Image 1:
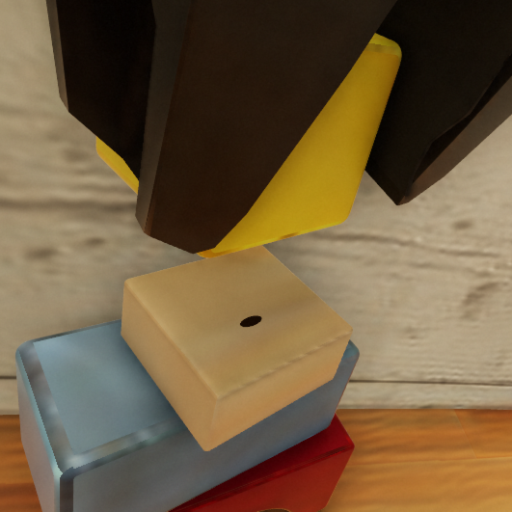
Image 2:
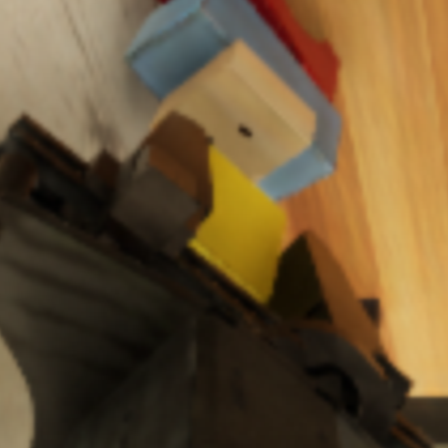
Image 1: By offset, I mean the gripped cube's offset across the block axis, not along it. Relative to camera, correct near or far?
Near
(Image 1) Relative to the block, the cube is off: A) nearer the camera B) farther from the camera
B
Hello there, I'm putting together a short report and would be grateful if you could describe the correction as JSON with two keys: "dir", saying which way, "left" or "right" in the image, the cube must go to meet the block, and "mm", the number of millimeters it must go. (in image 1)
{"dir": "right", "mm": 6.7}
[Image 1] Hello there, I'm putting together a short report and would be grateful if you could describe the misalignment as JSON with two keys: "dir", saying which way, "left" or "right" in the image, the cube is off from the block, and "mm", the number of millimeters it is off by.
{"dir": "left", "mm": 6.7}
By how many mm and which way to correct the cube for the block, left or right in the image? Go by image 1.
6.7 mm right
